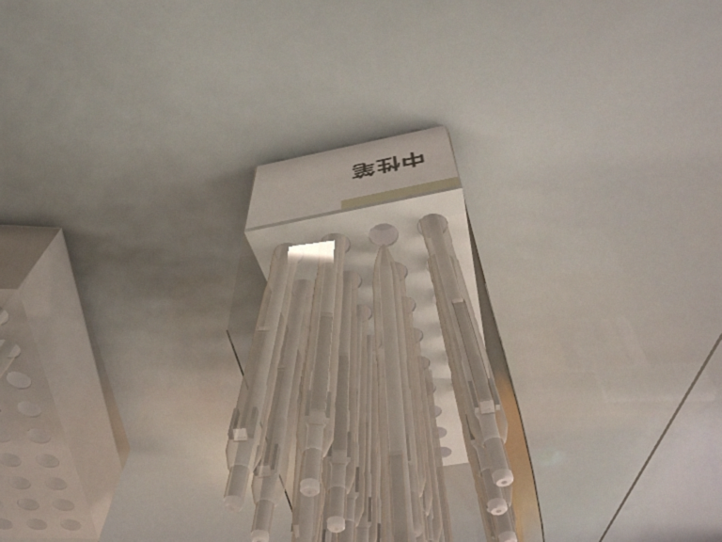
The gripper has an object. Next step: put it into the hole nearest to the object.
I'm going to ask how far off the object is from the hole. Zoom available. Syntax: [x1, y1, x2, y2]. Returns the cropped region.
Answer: [330, 210, 450, 330]
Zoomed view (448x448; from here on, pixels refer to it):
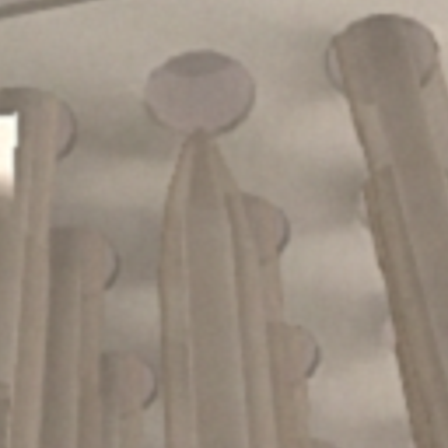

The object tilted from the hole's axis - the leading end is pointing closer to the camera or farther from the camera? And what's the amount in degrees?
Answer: 1.0° closer

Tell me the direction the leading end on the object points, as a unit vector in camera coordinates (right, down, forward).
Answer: [-0.02, -0.68, 0.73]

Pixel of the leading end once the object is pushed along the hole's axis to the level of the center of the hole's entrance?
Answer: [198, 118]

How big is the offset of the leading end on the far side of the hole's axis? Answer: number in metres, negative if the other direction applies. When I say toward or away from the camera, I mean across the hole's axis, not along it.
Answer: 0.003

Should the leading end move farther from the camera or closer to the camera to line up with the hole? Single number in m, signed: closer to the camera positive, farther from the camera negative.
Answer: 0.003

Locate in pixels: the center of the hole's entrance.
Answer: [199, 95]

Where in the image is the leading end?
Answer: [198, 127]

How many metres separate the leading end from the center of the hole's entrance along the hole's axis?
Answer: 0.001 m

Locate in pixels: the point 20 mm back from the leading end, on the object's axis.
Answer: [209, 276]

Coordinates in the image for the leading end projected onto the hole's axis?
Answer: [200, 105]

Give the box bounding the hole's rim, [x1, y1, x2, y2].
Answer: [148, 54, 251, 135]
